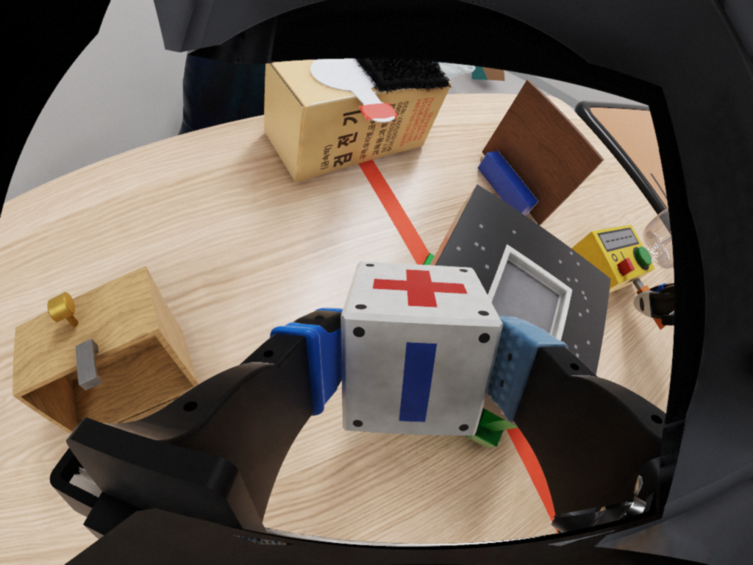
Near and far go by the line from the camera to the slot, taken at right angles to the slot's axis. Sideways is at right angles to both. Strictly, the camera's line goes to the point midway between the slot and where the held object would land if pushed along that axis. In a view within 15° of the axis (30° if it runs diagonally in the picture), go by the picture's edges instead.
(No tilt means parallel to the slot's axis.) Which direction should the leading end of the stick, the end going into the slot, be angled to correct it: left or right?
right

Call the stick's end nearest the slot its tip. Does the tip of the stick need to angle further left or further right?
Further right

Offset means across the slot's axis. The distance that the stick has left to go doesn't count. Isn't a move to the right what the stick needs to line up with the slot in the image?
No

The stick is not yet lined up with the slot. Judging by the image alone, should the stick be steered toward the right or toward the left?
Toward the left

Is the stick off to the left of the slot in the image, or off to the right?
It's off to the right.
